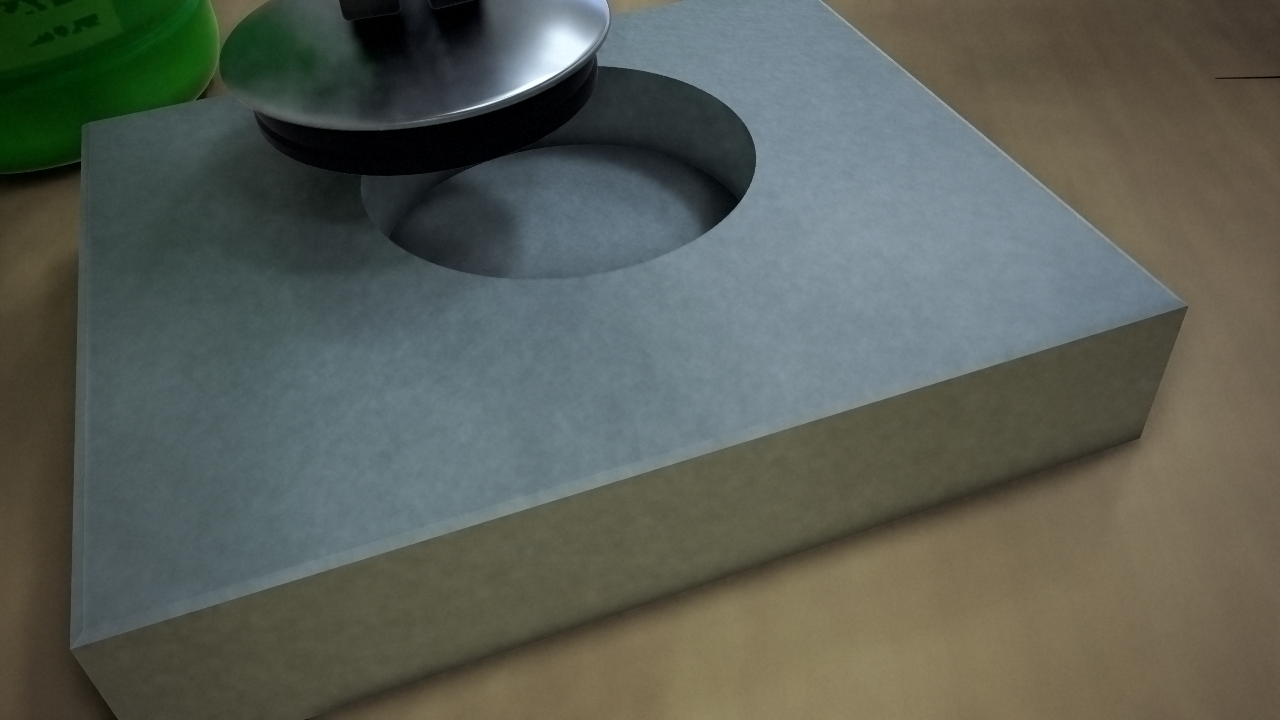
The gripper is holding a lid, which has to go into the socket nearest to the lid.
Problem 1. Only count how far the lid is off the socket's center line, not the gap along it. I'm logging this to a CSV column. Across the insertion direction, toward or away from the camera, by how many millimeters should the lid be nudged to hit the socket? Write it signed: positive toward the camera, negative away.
7

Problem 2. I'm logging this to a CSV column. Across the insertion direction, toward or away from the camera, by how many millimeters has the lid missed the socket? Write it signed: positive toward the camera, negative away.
-7

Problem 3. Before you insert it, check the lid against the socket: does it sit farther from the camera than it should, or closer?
Farther

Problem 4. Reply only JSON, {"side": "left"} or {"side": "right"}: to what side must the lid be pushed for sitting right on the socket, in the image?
{"side": "right"}

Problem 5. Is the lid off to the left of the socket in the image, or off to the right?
It's off to the left.
